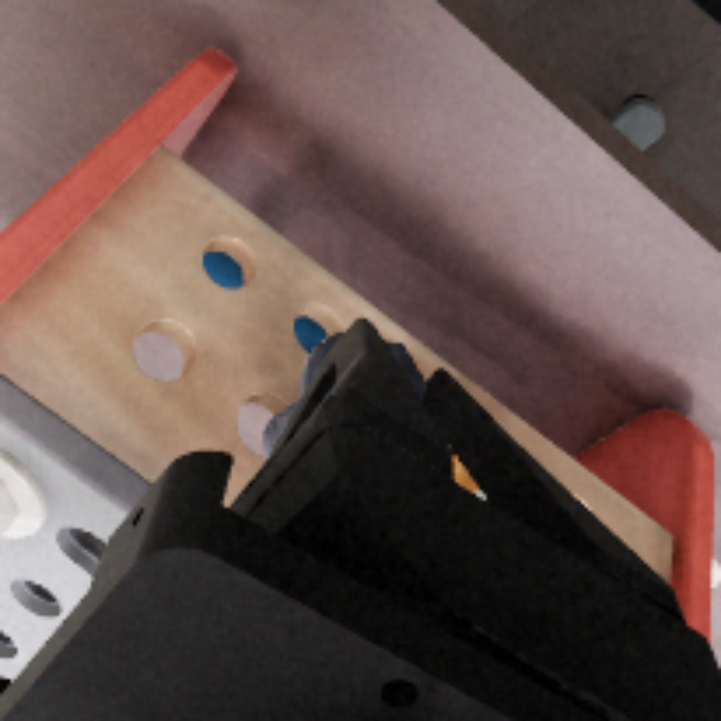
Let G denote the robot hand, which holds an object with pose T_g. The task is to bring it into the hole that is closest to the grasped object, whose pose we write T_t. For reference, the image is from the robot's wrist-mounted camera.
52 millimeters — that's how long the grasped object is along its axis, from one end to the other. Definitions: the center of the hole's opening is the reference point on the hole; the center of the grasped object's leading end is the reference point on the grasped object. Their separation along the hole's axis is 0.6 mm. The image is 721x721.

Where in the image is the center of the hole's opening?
(266, 424)
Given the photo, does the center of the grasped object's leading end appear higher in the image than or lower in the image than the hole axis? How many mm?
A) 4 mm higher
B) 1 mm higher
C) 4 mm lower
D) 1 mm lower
C
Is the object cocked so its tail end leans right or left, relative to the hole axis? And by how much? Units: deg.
Unclear from this view: somewhere between 14° left and 14° right. I'd look again from closer, or from another side.
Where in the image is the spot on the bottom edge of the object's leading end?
(282, 470)
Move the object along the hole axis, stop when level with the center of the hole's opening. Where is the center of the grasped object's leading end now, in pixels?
(284, 443)
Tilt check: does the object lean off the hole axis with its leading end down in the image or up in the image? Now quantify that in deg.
Can't tell exactly from this view: probably between 6° up and 22° down. I'd look again from closer, or from another side.
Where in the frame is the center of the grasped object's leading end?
(285, 442)
